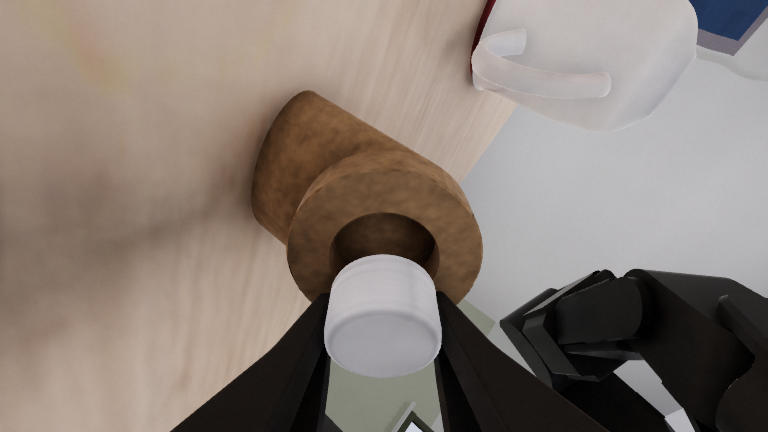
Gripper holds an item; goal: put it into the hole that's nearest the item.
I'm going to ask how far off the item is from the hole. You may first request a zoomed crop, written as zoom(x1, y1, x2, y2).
zoom(280, 180, 510, 410)
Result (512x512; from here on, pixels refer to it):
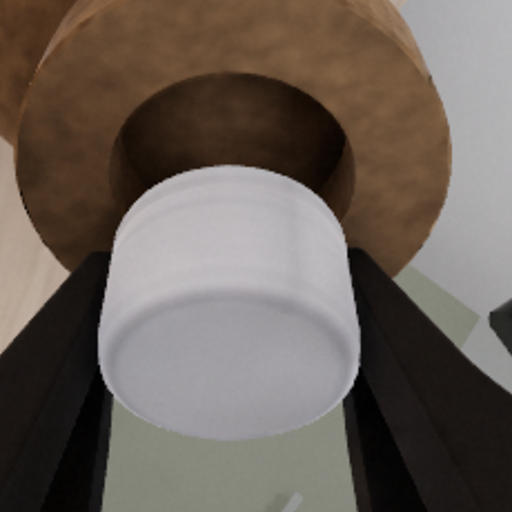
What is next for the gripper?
Tilt the item's rear end 6° closer to the camera, pivoting on its leading end. Shift the item 8.9 mm closer to the camera. Then slide it straight in.
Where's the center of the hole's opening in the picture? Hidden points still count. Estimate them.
(231, 180)
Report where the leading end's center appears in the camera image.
(230, 241)
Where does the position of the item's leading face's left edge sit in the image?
(120, 239)
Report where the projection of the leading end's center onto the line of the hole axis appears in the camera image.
(231, 191)
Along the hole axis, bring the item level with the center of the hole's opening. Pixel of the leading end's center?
(230, 230)
